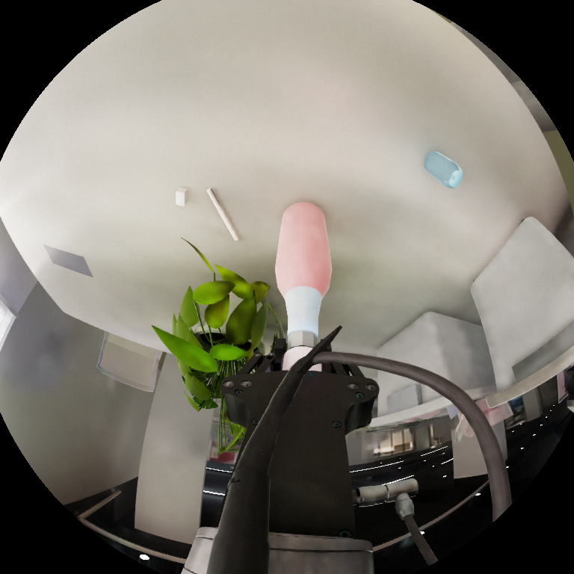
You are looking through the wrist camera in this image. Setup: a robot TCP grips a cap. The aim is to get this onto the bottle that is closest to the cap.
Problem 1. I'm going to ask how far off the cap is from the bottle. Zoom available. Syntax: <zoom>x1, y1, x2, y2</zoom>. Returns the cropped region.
<zoom>260, 300, 360, 400</zoom>
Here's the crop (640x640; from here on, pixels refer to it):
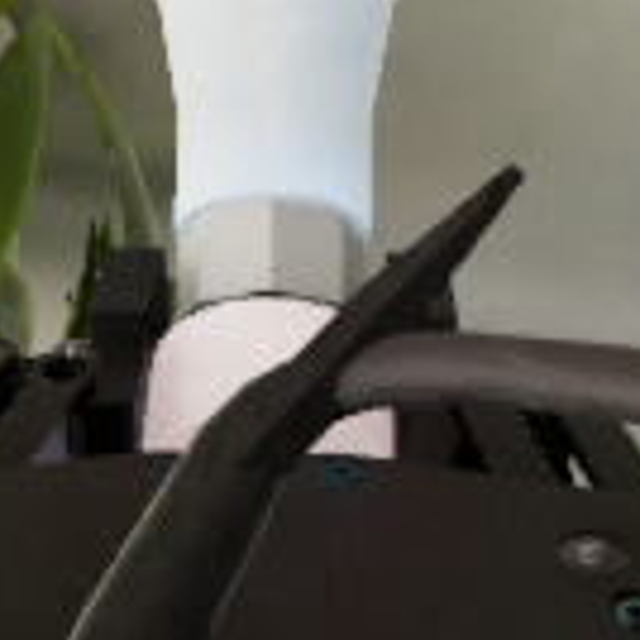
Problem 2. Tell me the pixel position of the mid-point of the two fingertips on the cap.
(274, 323)
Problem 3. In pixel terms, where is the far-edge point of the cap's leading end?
(269, 441)
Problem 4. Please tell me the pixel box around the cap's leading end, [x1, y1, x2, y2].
[152, 298, 392, 441]
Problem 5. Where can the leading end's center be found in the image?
(271, 374)
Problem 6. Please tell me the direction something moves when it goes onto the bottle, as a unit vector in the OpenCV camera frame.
[0.06, -0.76, 0.65]
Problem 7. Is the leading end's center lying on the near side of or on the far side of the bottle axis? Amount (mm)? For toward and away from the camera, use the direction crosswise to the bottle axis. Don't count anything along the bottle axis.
2.0 mm to the near side
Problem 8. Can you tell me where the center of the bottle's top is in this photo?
(270, 330)
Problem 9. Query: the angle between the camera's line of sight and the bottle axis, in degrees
66
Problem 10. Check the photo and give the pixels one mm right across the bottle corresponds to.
7.8
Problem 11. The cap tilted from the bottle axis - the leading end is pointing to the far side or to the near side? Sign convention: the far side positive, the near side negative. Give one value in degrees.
15
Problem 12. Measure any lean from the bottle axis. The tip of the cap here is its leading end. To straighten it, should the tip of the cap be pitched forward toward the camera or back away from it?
The tip should be pitched forward toward the camera.
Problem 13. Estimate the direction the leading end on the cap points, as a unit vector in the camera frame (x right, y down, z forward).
[0.08, -0.56, 0.82]
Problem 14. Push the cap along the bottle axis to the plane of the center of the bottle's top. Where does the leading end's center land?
(273, 324)
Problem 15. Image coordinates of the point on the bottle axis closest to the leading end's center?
(269, 380)
